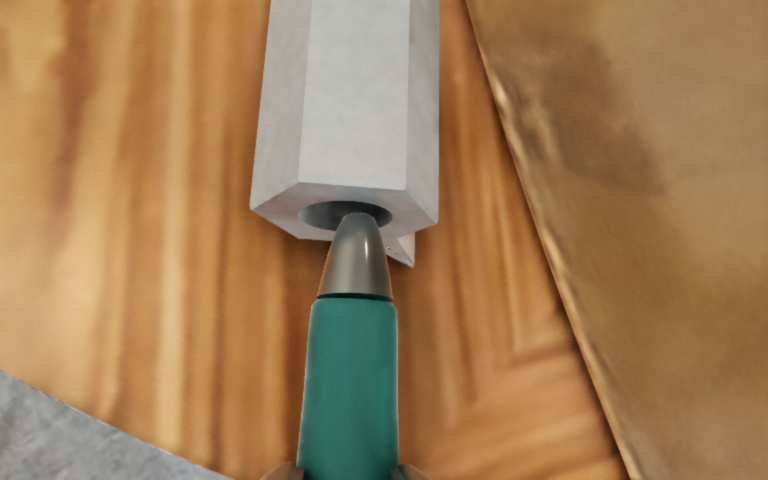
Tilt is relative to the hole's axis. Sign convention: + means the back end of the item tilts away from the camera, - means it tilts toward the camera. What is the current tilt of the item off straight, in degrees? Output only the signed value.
+4
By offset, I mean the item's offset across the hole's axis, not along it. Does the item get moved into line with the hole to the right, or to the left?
left
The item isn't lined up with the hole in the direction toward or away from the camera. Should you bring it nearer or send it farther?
Farther
